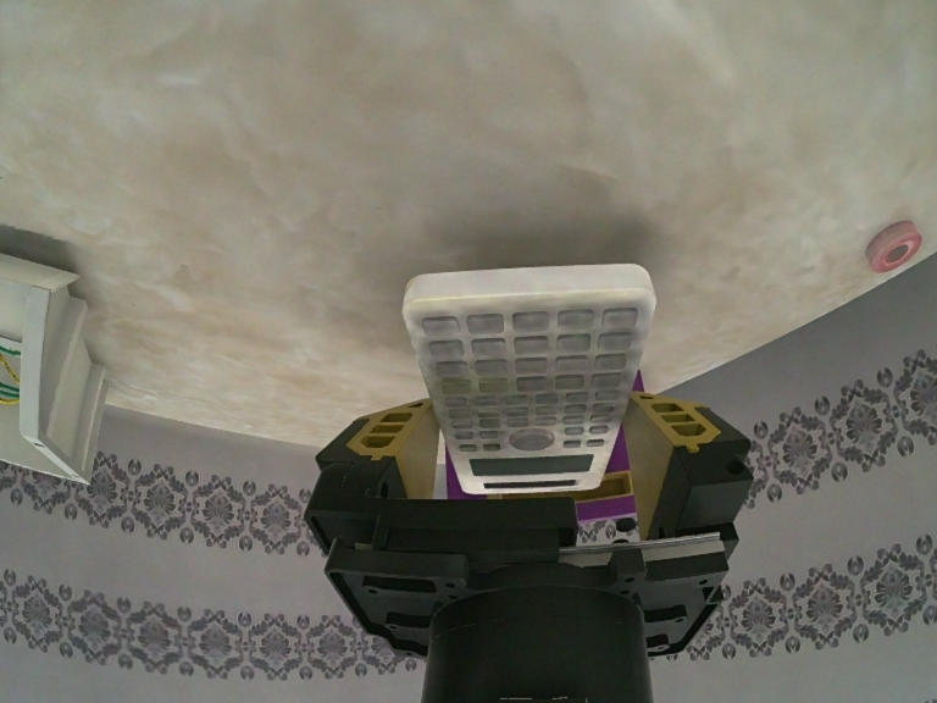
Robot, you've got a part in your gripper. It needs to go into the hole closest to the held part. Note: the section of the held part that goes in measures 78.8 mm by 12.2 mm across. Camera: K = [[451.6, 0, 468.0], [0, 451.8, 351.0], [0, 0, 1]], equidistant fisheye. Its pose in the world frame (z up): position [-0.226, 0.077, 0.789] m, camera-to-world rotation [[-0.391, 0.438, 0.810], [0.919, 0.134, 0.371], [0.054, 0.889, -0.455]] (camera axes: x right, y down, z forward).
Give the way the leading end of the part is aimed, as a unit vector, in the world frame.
[0.86, 0.48, 0.18]

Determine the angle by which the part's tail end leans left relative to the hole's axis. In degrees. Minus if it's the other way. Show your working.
Leading end at (531, 483)
50 mm back along its center line: (531, 448)
If it were straight, that would be at (530, 466)
The difference has a component of 1.4 px right
At about 2.08 px/mm, that's 1.4 / 2.08 = 0.7 mm
Its tail end leans asin(0.7 / 50) = 1° that way, so its leading end points left
Answer: -1

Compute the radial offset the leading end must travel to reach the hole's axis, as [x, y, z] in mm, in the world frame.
[-10.7, 17.9, 5.2]

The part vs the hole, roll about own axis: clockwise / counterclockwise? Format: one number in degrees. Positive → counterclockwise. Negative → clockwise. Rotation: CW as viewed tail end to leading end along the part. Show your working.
Across its leading end, its midline runs from (468, 485) to (593, 480)
Matched to the hole, that would run from (468, 489) to (592, 476)
So it's rolled about 4° clockwise
Answer: -4

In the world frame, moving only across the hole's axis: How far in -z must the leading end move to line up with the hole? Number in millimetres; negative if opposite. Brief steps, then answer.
Move right ≈ 21.1 mm, along [-0.51, 0.86, 0.05]
Move down in the image ≈ 4.1 mm, along [0.03, -0.05, 1.00]
z: 21.1 × 0.05 + 4.1 × 1.0 = 5.2 mm
Answer: -5.2

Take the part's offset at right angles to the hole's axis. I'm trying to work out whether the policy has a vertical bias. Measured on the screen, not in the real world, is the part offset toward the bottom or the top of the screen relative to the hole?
Top

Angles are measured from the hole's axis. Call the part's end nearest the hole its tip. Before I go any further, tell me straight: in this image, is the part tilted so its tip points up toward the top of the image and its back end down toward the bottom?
No

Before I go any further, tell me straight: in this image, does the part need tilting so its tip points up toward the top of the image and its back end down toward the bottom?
Yes

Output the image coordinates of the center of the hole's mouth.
(566, 491)

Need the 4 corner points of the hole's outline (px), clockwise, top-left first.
(499, 487), (628, 472), (631, 493), (501, 509)

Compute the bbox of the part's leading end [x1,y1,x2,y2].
[468, 471, 594, 494]

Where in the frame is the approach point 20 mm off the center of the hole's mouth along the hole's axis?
(568, 486)

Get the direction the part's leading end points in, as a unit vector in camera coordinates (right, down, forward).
[0.12, 0.60, 0.79]

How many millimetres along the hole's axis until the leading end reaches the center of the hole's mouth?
Unclear when looking along the axis: probably 0 to 24 mm. A look from the side would settle it.

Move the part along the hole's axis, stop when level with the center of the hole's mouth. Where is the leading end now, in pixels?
(531, 487)

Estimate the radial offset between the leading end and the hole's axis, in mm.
21.5
